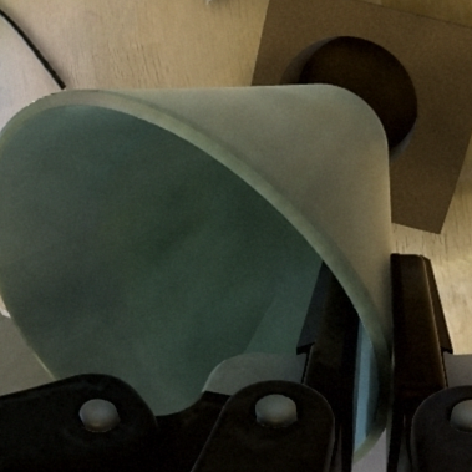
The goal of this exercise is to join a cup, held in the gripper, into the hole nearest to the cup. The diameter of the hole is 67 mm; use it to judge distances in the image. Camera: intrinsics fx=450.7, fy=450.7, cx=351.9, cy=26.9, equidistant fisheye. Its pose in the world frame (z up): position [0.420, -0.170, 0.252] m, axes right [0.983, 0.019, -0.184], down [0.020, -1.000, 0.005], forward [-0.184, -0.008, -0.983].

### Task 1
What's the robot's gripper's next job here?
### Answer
Shift the cup 4.1 mm right and 12.4 mm up in the image. Then slide it straight in.
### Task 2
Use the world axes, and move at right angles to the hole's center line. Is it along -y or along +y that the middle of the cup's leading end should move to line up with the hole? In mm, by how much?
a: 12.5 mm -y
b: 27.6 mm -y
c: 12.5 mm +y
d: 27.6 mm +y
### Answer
c
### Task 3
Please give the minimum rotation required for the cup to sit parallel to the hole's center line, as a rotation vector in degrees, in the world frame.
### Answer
[-1, 0, 0]
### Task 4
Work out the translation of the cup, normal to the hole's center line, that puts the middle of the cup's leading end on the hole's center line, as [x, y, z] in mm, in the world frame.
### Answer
[3.9, 12.5, 0.0]
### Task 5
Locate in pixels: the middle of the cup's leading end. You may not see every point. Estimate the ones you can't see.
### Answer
[322, 148]
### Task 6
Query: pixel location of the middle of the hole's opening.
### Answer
[344, 108]
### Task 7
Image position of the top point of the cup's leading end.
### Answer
[322, 83]
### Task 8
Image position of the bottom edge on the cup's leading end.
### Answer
[324, 207]
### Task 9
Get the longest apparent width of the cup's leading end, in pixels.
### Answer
130 px
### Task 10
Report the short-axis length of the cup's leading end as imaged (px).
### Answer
119 px
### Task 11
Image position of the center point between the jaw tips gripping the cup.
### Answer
[375, 294]
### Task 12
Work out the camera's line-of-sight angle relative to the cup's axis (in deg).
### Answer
22.1°
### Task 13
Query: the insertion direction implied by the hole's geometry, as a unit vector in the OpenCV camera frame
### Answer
[0.18, 0.00, 0.98]
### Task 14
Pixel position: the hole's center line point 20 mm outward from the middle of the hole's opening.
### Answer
[335, 117]
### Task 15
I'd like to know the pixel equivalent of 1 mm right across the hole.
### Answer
2.1
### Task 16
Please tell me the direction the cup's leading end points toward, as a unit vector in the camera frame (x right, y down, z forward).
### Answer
[0.19, -0.02, 0.98]
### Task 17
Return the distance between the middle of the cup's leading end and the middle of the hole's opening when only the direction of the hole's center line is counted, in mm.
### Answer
25.1 mm
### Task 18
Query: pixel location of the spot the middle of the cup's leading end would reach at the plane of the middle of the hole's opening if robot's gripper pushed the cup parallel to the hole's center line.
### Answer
[336, 134]
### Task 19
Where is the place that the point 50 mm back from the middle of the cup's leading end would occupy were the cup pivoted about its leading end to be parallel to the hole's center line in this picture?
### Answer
[283, 189]
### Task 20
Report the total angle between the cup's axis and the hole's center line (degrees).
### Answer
1.0°
